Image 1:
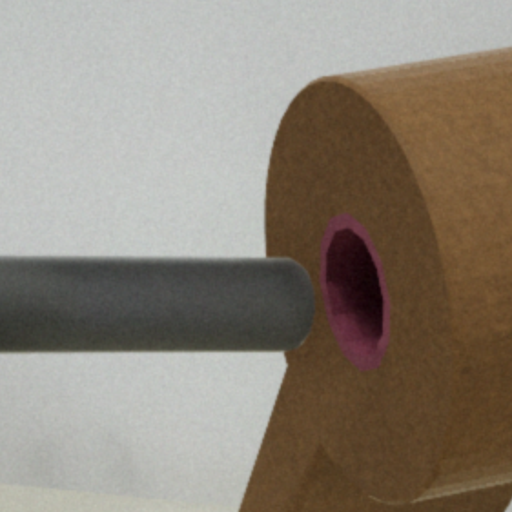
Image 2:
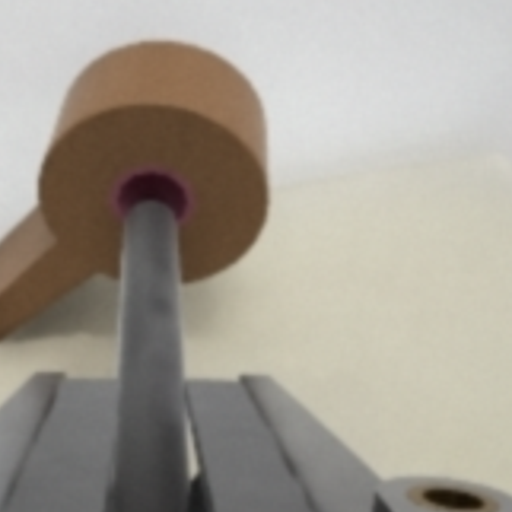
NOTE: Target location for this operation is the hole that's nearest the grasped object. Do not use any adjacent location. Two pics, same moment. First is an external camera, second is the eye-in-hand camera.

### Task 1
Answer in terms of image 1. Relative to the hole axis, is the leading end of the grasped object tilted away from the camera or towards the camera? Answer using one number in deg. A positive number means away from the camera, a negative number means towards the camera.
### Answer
6.7
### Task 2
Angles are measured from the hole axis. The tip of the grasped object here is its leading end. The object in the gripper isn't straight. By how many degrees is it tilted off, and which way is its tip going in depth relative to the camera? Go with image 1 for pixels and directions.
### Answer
6.7°, tip away from the camera
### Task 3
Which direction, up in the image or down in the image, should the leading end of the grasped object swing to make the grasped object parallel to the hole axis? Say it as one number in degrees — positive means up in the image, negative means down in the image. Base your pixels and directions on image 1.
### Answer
9.2
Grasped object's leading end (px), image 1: (297, 304)
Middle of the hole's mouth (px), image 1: (354, 292)
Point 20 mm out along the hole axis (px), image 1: (199, 320)
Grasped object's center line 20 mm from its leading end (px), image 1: (145, 304)
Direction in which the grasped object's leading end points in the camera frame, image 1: [0.88, -0.01, 0.47]
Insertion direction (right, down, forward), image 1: [0.91, -0.18, 0.37]
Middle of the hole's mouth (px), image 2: (152, 201)
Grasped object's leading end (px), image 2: (150, 220)
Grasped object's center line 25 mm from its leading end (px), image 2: (150, 272)
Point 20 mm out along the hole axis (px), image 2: (144, 253)
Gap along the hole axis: 7.4 mm
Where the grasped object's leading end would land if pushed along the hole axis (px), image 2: (153, 201)
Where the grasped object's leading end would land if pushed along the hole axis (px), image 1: (354, 294)
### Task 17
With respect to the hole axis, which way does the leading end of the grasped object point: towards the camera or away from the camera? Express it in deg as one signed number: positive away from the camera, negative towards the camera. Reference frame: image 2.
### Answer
10.9
